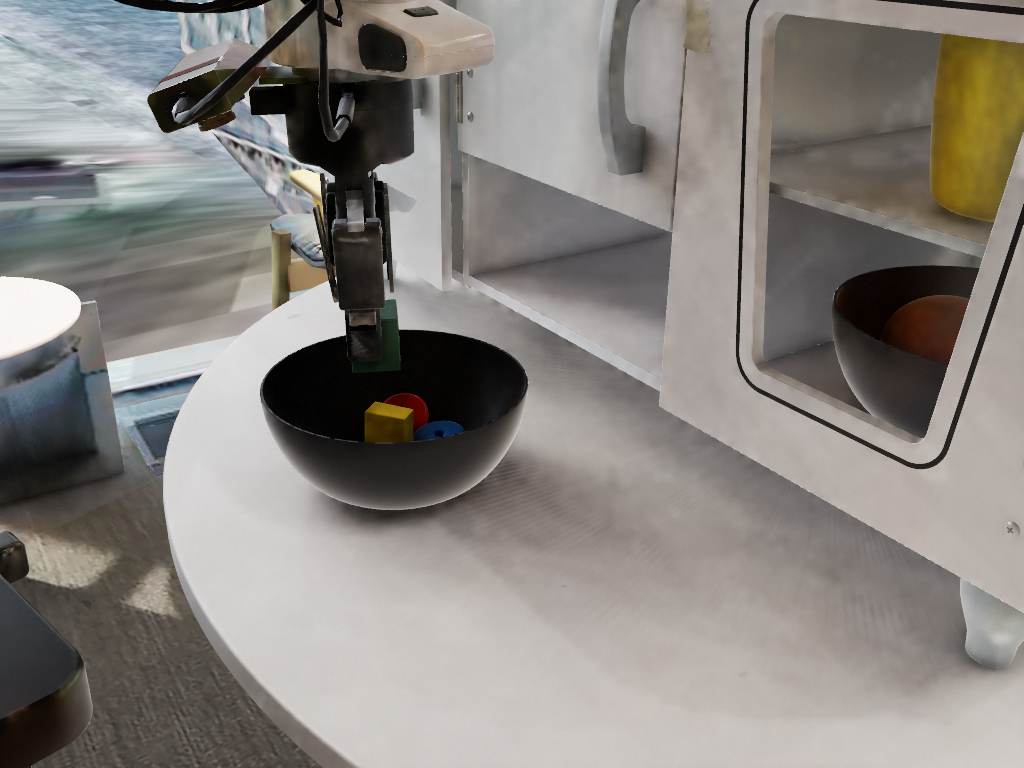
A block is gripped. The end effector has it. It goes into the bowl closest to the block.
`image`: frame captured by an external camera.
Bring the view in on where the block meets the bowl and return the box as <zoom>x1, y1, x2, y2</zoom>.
<zoom>120, 80, 660, 620</zoom>
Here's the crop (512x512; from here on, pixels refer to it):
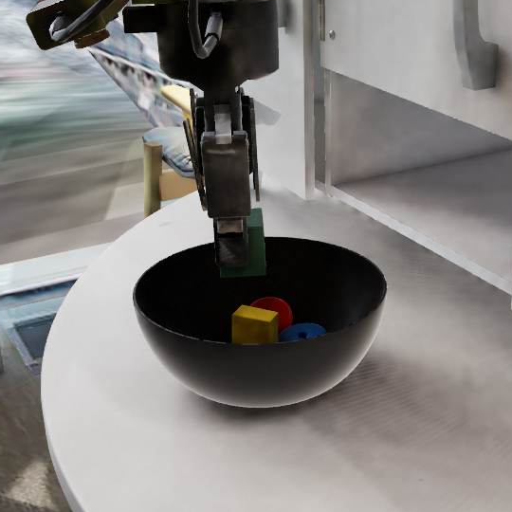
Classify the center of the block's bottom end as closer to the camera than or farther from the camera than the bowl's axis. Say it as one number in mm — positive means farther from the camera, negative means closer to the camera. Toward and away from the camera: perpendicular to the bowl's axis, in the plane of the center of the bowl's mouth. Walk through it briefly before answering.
Bottom at (242,266), bowl at (261,284)
Gap along the axis ≈ 5.8 mm
Pushed straight in, it lands at (243,273)
Its miss has a component of 11.5 px farther from the camera
Scale that way ≈ 0.61 px/mm
Offset = 11.5 / 0.61 = 18.9 mm
Answer: 18.9
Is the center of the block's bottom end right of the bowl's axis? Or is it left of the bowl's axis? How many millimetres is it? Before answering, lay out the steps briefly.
Bottom at (242,266), bowl at (261,284)
Gap along the axis ≈ 5.8 mm
Pushed straight in, it lands at (243,273)
Its miss has a component of 17.6 px left
Scale that way ≈ 1.46 px/mm
Offset = 17.6 / 1.46 = 12.1 mm
Answer: left, 12.1 mm
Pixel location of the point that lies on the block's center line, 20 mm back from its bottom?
(241,239)
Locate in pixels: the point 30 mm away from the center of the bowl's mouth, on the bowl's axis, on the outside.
(259,243)
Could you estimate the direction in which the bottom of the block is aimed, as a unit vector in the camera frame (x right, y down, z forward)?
[0.00, 0.91, 0.42]
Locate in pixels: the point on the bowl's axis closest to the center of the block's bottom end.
(261,276)
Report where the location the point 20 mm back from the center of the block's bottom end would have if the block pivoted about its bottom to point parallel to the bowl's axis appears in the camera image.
(241,239)
